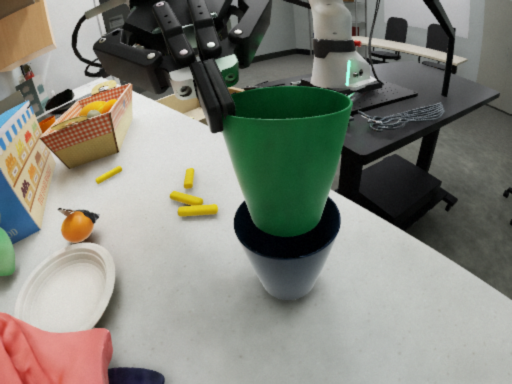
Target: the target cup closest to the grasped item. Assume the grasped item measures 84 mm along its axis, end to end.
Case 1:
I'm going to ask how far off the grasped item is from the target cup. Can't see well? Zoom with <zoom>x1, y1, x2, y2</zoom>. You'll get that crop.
<zoom>180, 70, 410, 300</zoom>
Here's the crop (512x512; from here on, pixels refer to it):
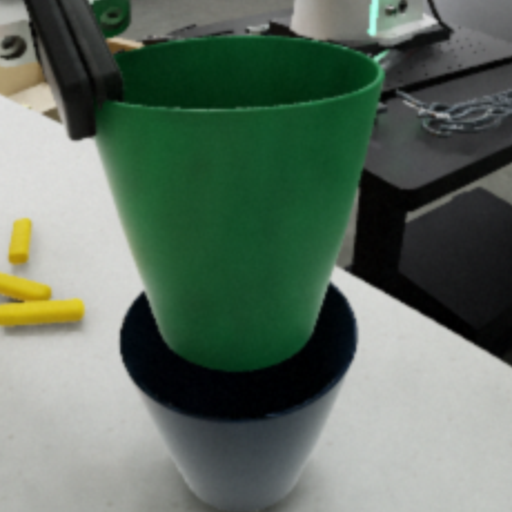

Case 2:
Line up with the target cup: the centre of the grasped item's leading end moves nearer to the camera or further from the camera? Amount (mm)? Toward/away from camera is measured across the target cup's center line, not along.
0.4 mm nearer

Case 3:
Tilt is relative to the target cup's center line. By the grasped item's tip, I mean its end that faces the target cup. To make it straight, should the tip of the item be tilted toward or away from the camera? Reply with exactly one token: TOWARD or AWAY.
AWAY

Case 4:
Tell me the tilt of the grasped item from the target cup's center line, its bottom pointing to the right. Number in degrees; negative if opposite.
-1
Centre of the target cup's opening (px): (238, 325)
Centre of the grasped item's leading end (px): (236, 317)
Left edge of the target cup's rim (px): (123, 329)
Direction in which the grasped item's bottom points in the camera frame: [0.08, 0.83, 0.56]
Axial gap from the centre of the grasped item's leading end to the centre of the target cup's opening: 3.1 mm
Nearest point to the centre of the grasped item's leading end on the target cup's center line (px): (238, 318)
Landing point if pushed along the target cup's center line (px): (236, 324)
